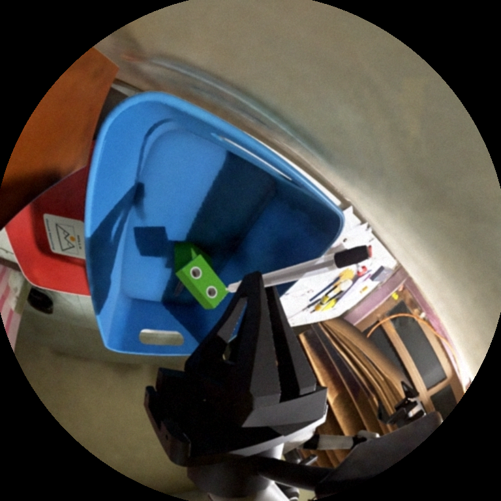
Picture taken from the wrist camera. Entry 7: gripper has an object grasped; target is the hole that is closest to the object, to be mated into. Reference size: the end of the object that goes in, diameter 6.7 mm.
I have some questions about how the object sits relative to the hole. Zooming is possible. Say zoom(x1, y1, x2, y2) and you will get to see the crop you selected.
zoom(170, 240, 270, 340)
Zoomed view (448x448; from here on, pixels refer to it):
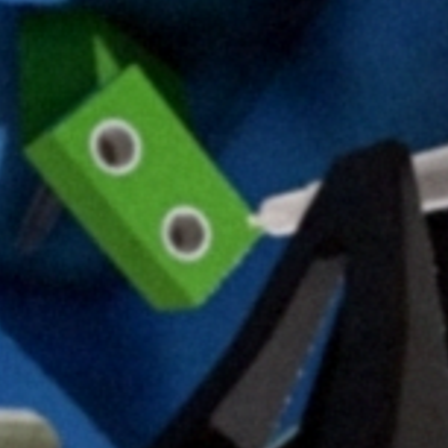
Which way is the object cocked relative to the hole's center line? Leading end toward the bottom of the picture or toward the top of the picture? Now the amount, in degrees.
1 deg up
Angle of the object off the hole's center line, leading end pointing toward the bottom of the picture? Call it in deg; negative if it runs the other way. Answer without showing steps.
-1
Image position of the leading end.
(250, 221)
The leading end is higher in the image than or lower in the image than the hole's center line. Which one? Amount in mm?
0.6 mm lower
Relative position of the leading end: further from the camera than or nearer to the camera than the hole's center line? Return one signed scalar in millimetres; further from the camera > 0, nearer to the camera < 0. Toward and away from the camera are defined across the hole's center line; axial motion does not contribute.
2.4
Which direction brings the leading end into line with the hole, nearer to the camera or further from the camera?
nearer
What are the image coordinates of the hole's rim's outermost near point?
(167, 237)
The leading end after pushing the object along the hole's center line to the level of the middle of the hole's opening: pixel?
(196, 234)
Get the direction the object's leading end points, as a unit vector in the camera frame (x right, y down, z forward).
[-0.63, 0.29, 0.72]
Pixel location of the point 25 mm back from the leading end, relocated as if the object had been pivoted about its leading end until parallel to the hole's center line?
(331, 202)
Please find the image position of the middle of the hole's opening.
(186, 233)
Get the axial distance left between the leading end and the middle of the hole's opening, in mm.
21.1
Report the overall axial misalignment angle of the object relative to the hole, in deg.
1
